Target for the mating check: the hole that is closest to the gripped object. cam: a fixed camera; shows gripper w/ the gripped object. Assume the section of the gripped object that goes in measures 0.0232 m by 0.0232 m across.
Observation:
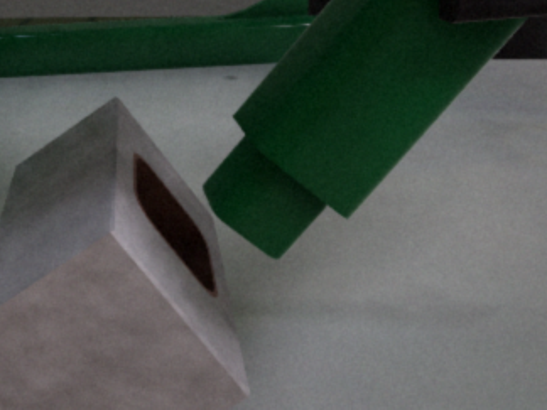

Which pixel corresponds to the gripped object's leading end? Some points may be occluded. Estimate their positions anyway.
(238, 223)
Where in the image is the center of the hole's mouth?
(174, 222)
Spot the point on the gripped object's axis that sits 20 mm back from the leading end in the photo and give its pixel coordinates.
(310, 140)
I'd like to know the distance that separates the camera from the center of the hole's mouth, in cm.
17.5 cm
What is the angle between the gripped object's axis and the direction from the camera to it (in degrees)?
80°
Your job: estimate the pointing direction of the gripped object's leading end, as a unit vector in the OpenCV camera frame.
[-0.63, 0.77, 0.13]
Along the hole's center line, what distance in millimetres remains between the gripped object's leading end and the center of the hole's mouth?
13.6 mm
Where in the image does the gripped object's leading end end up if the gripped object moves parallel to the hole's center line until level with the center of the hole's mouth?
(177, 263)
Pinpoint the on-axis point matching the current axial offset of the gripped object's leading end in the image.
(229, 185)
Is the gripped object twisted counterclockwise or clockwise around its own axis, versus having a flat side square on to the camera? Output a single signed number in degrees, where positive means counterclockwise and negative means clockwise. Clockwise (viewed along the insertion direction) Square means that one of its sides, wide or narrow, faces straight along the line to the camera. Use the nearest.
24
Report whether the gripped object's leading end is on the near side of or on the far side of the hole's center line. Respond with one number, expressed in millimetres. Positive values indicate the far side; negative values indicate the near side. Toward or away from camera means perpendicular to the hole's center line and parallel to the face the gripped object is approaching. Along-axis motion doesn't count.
-15.9
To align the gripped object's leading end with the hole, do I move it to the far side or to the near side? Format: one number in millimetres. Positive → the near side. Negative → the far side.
-15.9
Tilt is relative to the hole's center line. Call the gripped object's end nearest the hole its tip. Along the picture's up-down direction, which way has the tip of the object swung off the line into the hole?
Downward
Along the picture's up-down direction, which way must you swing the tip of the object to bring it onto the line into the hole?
Upward
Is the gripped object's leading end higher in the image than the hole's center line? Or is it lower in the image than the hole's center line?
Lower
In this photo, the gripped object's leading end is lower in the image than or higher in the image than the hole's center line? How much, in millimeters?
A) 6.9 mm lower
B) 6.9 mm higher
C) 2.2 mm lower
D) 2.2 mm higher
A
